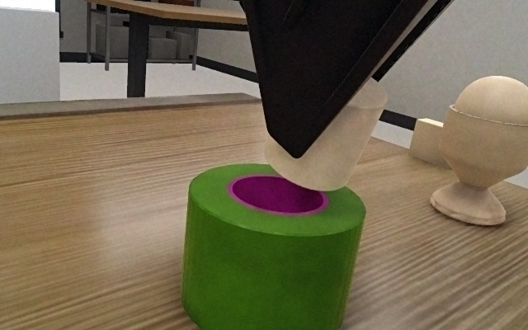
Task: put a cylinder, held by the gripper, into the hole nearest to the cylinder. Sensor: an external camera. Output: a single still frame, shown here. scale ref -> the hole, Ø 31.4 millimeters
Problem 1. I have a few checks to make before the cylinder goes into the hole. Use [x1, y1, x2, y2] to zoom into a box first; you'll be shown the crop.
[200, 90, 440, 330]
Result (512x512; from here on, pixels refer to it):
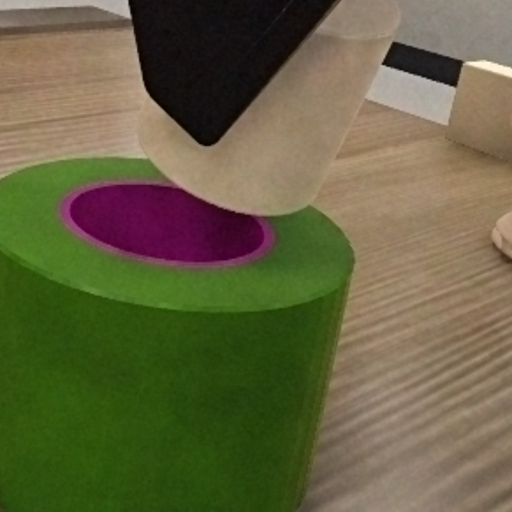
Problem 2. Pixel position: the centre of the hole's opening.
(166, 219)
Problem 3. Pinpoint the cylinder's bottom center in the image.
(227, 154)
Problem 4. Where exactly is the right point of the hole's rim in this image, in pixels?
(265, 235)
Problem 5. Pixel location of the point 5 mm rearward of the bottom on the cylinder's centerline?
(238, 127)
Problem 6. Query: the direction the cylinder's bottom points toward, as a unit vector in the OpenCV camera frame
[-0.28, 0.78, 0.56]
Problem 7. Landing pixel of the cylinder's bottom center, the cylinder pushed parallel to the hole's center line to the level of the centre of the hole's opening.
(215, 233)
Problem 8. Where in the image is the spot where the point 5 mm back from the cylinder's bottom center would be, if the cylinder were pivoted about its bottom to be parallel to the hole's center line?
(232, 122)
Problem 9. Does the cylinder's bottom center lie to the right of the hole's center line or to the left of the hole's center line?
Right
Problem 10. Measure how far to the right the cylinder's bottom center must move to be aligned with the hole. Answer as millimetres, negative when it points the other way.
-7.8
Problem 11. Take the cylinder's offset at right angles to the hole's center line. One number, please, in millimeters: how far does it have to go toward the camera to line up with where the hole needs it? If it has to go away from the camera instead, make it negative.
-2.4 mm
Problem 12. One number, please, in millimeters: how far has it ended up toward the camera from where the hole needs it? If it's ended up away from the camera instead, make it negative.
+2.4 mm
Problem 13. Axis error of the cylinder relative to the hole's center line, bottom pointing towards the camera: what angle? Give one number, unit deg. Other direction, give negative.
-15
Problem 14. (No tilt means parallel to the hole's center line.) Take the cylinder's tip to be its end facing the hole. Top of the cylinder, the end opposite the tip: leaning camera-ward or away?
Camera-ward
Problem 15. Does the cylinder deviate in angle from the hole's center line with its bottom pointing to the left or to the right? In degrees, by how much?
Left, 11°
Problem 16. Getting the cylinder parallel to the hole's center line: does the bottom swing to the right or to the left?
Right
